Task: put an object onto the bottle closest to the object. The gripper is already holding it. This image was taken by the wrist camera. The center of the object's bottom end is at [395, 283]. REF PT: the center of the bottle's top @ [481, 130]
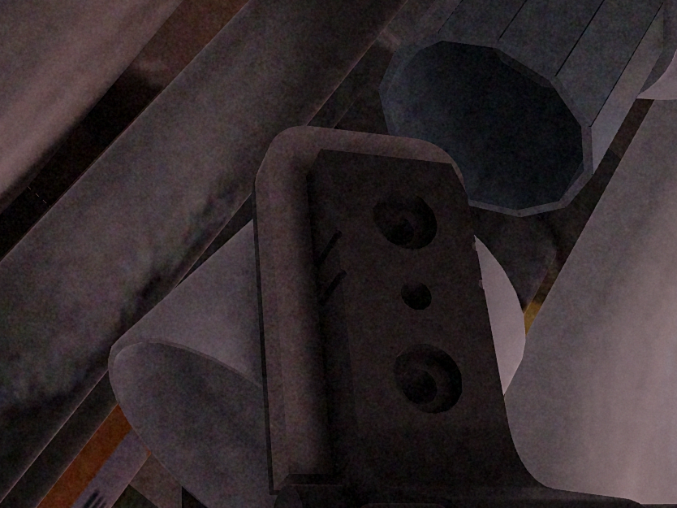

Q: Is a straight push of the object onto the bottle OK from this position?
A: No. Tilt the object's tail end 4 degrees right and 2 degrees away from the camera, pivoting on its leading end. Shift the object 1.7 mm left. Then slide it straight on.

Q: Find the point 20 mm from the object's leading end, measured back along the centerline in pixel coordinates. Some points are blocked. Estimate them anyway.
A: [311, 392]

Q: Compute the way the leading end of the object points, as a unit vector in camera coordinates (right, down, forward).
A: [0.56, -0.65, 0.52]

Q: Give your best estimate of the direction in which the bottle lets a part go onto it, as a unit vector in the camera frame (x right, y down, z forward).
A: [0.51, -0.70, 0.50]

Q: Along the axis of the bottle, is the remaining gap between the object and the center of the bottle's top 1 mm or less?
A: no

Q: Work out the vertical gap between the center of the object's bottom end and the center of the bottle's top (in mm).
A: 29.7

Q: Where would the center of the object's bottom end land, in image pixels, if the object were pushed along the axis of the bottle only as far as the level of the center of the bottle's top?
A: [490, 139]
